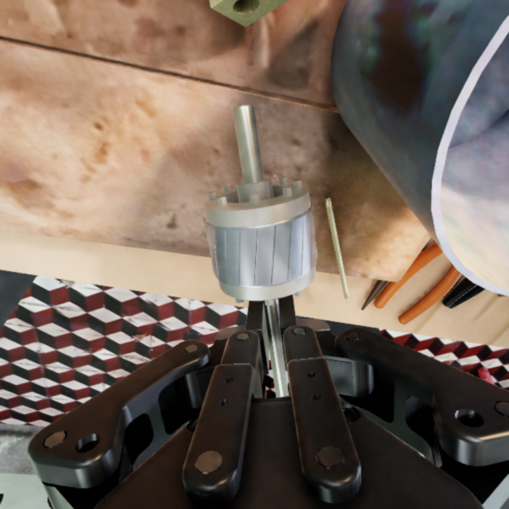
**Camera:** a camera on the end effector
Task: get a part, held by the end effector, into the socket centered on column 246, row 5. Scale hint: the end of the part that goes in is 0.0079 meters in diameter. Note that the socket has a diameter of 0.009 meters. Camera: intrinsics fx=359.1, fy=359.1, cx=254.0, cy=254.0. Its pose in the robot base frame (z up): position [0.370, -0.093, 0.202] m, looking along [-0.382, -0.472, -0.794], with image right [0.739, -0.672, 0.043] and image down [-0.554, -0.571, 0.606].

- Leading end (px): (243, 105)
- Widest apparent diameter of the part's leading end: 22 px
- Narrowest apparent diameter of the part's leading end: 1 px
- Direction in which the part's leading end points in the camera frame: [-0.14, -0.92, -0.35]
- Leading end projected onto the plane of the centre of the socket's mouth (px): (228, 26)
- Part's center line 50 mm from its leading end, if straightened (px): (267, 239)
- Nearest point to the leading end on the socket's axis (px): (261, 91)
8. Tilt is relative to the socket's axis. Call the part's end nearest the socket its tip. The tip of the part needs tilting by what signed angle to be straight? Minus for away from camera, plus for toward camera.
-16°
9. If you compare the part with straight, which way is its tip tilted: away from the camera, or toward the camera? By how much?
Toward the camera, 16 degrees
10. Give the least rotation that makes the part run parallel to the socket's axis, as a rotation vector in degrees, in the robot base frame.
[-13, 10, 3]
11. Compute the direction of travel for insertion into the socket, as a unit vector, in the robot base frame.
[0.44, 0.72, -0.54]
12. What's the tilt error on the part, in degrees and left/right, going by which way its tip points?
3° right
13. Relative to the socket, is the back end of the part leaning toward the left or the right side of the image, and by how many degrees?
Toward the left side, 3 degrees
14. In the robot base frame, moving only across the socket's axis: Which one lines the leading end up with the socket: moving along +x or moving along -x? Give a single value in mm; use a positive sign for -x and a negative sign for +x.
-9
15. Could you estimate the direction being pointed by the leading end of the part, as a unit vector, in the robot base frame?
[0.54, 0.79, -0.28]
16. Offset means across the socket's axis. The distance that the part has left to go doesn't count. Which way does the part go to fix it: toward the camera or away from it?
Toward the camera, 10 mm.
